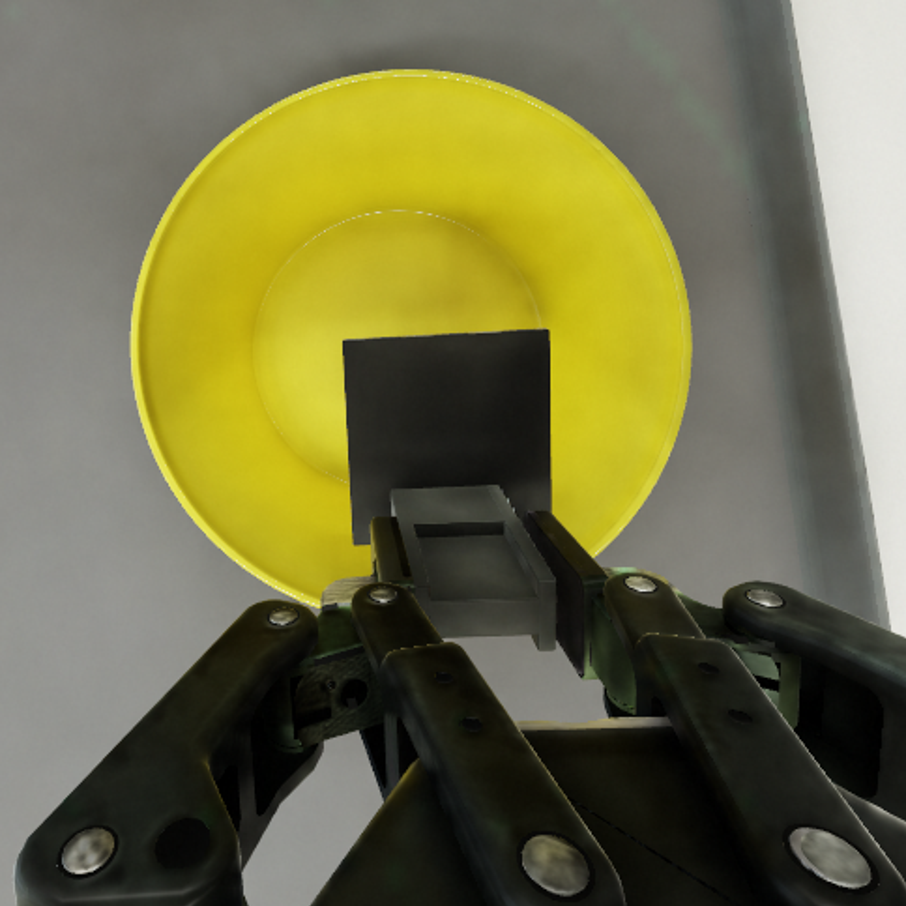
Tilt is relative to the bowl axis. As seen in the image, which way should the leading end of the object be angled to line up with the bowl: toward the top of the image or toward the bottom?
bottom

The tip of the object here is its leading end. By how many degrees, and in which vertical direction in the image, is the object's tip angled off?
16° up

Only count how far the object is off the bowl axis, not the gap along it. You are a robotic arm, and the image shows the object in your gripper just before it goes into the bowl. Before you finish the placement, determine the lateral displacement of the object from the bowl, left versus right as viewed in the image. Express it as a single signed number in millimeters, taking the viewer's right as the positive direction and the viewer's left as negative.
+15 mm

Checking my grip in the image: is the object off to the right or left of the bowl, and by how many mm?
Right, 15 mm

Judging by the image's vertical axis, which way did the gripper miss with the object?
Down

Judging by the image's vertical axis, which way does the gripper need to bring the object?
Up

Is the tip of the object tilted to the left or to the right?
The tip is tilted to the left.
